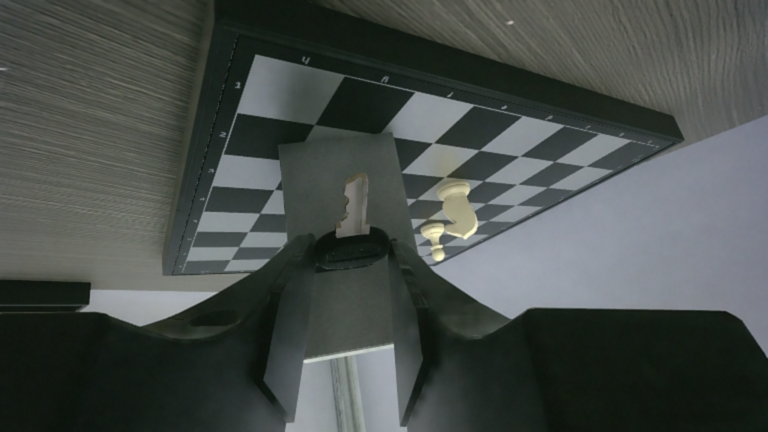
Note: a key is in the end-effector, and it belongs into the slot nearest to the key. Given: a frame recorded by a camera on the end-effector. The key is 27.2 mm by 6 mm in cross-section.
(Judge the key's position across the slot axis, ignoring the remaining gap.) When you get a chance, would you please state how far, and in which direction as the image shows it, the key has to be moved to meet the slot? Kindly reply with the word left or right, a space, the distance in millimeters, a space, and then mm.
left 4.9 mm
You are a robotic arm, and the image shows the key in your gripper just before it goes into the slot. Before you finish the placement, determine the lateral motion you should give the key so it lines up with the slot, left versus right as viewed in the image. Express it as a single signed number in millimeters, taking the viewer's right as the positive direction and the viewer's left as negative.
-4.9 mm
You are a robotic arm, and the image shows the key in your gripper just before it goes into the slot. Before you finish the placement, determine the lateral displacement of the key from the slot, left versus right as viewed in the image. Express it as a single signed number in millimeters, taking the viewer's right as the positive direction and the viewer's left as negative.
+4.9 mm
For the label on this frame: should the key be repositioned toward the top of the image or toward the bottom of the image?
Top
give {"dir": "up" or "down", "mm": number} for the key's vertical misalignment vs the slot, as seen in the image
{"dir": "down", "mm": 9.2}
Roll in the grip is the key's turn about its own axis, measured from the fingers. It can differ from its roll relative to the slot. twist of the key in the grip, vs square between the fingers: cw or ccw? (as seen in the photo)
ccw
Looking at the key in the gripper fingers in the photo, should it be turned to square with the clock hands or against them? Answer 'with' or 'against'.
with
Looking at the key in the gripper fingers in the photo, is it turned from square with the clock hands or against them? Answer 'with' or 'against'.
against
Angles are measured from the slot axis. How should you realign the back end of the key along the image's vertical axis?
Tilt it down
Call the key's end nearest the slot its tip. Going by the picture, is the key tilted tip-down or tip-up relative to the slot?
tip-down
